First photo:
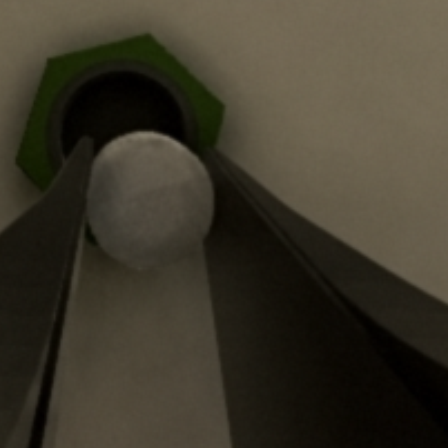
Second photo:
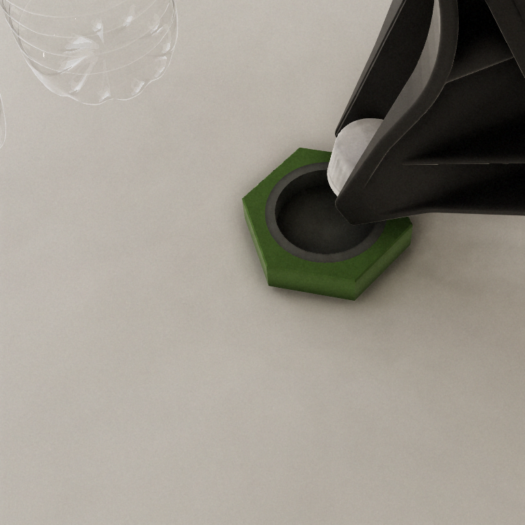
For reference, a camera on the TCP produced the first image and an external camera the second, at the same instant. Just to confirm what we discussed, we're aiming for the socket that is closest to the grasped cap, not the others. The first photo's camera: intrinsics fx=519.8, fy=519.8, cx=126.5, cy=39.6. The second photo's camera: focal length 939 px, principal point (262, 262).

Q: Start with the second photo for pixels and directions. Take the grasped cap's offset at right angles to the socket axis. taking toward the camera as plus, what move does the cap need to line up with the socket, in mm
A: +7 mm

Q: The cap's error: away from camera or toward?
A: Away from the camera.

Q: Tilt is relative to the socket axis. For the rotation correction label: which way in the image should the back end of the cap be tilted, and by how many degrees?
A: Left, 10.4°

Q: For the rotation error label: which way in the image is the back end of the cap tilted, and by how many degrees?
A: Right, 10.4°
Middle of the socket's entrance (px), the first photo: (122, 133)
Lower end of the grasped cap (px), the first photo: (144, 191)
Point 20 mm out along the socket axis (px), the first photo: (123, 124)
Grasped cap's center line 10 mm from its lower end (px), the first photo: (149, 200)
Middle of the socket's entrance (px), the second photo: (325, 210)
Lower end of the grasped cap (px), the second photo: (369, 178)
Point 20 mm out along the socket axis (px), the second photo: (325, 174)
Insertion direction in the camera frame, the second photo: [0.06, 0.53, 0.85]
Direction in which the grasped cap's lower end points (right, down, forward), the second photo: [-0.12, 0.57, 0.81]
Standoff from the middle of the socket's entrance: 10 mm
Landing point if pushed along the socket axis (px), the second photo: (368, 195)
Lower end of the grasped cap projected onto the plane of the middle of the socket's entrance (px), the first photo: (142, 191)
